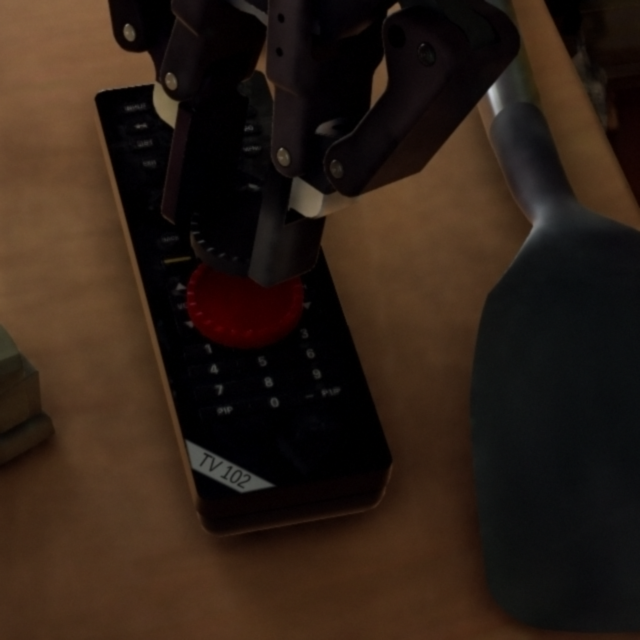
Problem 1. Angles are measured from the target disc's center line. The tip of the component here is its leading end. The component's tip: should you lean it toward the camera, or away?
away
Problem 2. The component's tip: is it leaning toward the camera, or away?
toward
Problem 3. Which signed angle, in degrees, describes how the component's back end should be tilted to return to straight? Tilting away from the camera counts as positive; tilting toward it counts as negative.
-6.9°
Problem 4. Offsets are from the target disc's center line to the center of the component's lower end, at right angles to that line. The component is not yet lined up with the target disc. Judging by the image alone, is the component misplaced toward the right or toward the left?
Toward the right
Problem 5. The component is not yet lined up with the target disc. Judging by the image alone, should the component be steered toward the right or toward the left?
Toward the left
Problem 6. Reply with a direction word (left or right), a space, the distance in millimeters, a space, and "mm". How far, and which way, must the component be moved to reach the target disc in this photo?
left 0.6 mm
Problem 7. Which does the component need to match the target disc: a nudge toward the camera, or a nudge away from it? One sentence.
It needs a nudge toward the camera.
